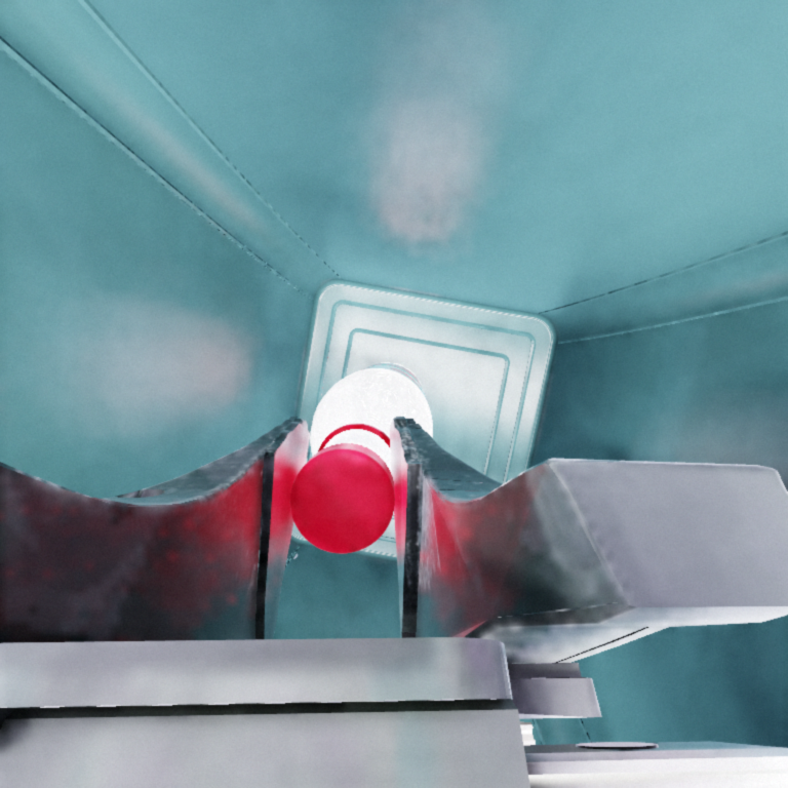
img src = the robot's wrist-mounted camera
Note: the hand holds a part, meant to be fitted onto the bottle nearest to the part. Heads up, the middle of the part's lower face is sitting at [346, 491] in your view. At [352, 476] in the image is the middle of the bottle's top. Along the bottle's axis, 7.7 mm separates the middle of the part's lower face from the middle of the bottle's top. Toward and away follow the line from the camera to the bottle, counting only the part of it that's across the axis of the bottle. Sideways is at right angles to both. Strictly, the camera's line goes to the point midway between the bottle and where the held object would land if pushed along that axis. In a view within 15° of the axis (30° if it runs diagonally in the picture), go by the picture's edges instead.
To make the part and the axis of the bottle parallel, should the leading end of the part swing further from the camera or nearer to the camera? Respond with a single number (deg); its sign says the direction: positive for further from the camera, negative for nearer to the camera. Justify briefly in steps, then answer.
Leading end at [346, 491]
10 mm back along its center line: [343, 499]
If it were straight, that would be at [341, 502]
The difference has a component of 3.8 px nearer to the camera
At about 3.19 px/mm, that's 3.8 / 3.19 = 1.2 mm
Its rear end leans asin(1.2 / 10) = 7° that way, so its leading end points further from the camera
=> -7
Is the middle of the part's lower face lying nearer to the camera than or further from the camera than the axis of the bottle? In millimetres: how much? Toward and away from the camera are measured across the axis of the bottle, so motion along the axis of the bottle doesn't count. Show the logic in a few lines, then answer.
Leading end at [346, 491], bottle at [352, 476]
Gap along the axis ≈ 7.7 mm
Pushed straight on, it lands at [349, 483]
Its miss has a component of 7.5 px further from the camera
Scale that way ≈ 2.81 px/mm
Offset = 7.5 / 2.81 = 2.7 mm
=> 2.7 mm further
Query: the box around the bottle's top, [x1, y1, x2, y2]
[316, 441, 388, 511]
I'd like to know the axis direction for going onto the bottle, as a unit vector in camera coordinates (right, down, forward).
[0.04, -0.11, 0.99]
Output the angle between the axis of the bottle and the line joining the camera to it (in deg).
19
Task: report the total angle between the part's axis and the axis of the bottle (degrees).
7
